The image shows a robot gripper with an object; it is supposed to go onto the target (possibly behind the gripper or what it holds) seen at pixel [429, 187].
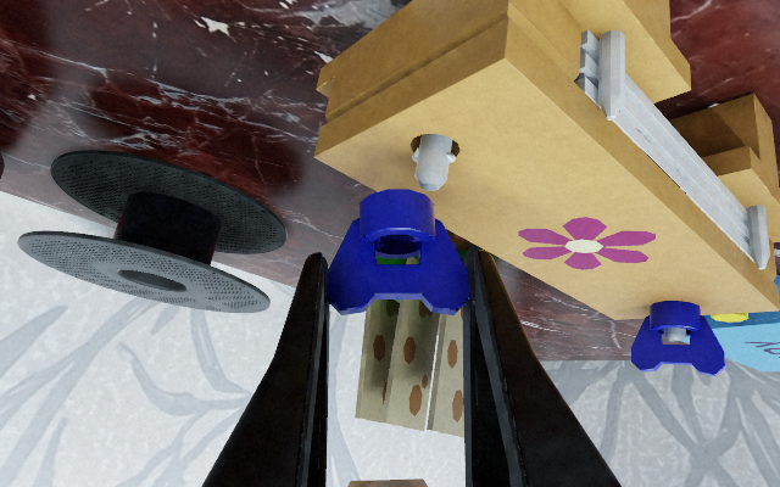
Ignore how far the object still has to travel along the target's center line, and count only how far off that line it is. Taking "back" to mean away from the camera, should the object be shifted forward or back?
forward
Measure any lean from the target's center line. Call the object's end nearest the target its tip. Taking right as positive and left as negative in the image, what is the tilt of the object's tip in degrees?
-10°
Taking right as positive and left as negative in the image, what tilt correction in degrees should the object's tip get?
10°
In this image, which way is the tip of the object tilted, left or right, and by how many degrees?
Left, 10 degrees
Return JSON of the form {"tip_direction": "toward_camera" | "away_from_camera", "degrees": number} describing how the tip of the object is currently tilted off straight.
{"tip_direction": "away_from_camera", "degrees": 3}
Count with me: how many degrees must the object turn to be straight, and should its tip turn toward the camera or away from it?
3 degrees, toward the camera.
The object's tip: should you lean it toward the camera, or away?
toward
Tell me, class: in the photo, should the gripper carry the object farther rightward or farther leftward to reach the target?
It should carry it farther rightward.
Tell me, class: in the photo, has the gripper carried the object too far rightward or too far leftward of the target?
It has carried it too far leftward.
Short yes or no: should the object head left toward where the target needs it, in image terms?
No
